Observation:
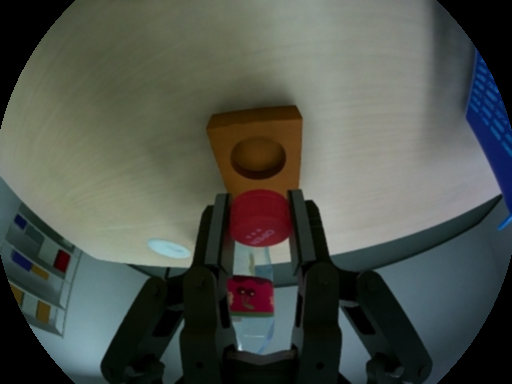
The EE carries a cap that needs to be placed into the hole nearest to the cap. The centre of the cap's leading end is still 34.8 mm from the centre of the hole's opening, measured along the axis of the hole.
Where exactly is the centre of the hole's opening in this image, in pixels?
(258, 160)
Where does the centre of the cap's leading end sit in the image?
(260, 208)
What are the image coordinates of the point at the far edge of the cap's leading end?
(260, 224)
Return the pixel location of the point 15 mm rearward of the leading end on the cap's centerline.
(260, 235)
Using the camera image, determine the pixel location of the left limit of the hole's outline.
(230, 160)
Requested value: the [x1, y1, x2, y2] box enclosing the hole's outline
[230, 136, 286, 179]
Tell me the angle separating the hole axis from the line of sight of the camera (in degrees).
39°
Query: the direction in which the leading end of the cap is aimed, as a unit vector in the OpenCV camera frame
[0.00, -0.74, 0.67]
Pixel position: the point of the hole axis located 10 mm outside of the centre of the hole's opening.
(258, 170)
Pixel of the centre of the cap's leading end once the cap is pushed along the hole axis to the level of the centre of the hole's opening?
(258, 163)
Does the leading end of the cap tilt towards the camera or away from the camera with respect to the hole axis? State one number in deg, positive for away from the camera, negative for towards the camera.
+1
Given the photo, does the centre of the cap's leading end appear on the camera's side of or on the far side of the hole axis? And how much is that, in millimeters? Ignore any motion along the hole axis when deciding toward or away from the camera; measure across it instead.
far side, 3 mm
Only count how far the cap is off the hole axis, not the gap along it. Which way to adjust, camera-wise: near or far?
Near.
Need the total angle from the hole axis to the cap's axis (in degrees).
1°
